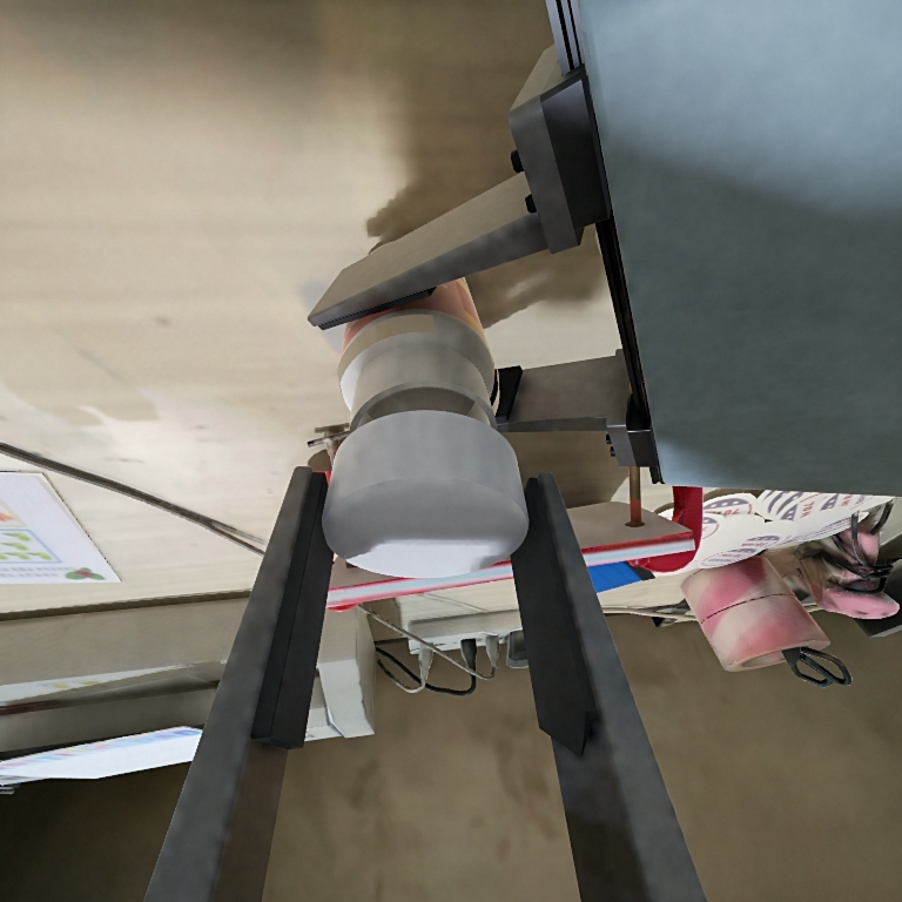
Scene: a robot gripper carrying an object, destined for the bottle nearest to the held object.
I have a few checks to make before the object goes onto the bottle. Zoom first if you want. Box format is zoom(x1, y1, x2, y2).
zoom(340, 330, 620, 610)
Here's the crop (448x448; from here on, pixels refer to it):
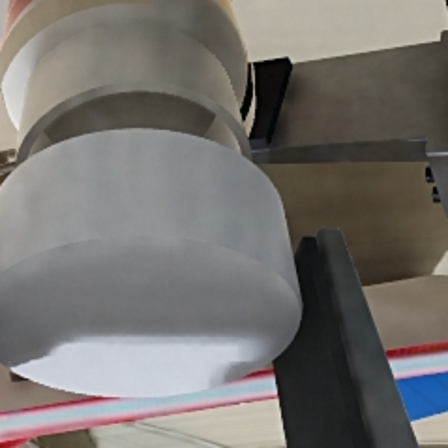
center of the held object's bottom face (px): (139, 235)
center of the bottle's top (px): (136, 179)
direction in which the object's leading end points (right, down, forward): [-0.04, -0.75, 0.66]
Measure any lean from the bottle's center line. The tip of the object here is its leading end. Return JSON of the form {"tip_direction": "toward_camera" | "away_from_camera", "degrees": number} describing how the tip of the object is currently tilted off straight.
{"tip_direction": "toward_camera", "degrees": 3}
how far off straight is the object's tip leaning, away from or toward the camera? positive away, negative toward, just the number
-3°
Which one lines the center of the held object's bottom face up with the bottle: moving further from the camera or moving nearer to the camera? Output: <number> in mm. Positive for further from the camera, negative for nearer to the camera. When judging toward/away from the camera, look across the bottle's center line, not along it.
-0.4
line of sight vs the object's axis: 53°
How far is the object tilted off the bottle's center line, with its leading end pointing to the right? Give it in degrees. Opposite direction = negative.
5
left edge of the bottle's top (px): (16, 192)
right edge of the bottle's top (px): (253, 167)
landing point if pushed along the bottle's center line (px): (133, 181)
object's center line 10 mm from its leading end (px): (139, 282)
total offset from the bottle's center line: 0.7 mm
